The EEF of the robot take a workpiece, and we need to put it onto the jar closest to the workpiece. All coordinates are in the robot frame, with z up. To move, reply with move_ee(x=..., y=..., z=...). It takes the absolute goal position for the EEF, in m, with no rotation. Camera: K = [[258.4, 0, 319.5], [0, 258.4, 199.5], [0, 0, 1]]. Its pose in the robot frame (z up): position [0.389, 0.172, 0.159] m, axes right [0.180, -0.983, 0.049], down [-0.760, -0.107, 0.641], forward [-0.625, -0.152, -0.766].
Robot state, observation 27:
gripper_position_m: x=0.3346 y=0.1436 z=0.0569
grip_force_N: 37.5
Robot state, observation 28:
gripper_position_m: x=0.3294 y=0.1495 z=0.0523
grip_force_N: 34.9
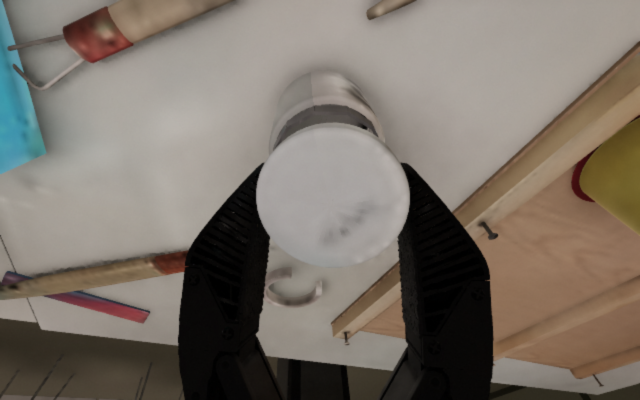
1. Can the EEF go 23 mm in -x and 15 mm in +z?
move_ee(x=0.3064, y=0.1495, z=0.0673)
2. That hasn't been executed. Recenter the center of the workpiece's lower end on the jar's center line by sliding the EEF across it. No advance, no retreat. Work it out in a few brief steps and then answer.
Now at x=0.3294 y=0.1495 z=0.0523
Move by x=0.0022 y=0.0004 z=0.0000
x: 0.3294 + 0.0022 = 0.3316
y: 0.1495 + 0.0004 = 0.1499
z: 0.0523 + 0.0000 = 0.0523
Answer: move_ee(x=0.3316, y=0.1499, z=0.0523)
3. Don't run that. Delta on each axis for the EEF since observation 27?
x=-0.0052 y=0.0059 z=-0.0046
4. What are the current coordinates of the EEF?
x=0.3294 y=0.1495 z=0.0523
